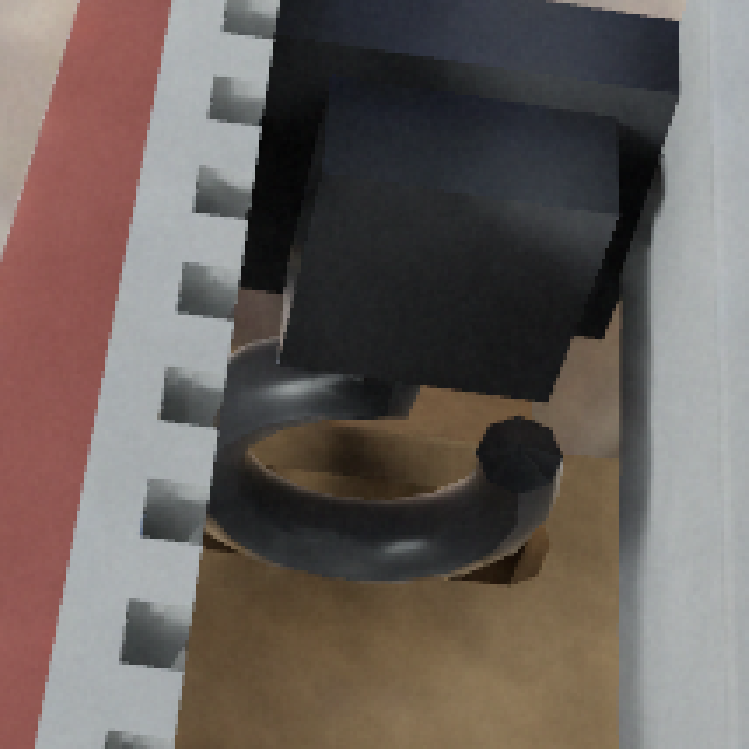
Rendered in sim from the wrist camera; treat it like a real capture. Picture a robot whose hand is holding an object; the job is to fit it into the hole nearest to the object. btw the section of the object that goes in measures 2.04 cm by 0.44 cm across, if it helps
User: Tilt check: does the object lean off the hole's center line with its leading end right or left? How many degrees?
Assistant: 0.8° left

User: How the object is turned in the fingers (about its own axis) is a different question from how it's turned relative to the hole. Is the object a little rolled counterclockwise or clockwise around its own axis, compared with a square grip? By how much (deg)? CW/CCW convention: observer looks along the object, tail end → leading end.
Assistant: 1.2° counterclockwise

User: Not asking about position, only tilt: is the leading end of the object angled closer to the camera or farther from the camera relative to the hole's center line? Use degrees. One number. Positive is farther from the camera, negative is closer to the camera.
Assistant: -8.1

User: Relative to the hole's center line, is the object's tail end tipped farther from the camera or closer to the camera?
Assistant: farther

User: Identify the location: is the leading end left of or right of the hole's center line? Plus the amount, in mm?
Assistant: 1 mm left

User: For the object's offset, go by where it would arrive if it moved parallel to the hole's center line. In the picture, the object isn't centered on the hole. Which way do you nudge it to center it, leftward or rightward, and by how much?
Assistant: Rightward, 1 mm

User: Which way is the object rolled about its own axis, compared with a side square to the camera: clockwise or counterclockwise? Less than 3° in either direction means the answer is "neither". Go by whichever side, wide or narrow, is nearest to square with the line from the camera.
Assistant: counterclockwise

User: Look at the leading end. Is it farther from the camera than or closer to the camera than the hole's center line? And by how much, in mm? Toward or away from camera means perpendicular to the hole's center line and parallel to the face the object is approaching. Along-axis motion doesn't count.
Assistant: 3 mm closer

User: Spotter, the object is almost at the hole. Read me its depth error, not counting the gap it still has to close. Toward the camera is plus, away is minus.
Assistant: +3 mm

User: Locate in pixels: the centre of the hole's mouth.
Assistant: (362, 522)

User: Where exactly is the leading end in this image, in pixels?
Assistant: (333, 559)

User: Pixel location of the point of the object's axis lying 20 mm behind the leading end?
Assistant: (393, 355)

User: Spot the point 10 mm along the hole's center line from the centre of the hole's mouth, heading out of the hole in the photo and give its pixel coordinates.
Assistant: (382, 450)

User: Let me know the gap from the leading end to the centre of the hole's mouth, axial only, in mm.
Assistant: 2

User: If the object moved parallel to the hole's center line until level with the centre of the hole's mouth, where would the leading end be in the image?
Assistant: (329, 574)

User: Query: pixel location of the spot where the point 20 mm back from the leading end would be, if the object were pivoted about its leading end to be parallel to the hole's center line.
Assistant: (373, 406)

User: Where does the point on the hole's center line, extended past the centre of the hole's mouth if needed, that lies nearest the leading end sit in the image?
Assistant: (366, 507)

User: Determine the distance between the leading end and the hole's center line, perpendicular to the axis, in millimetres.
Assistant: 3
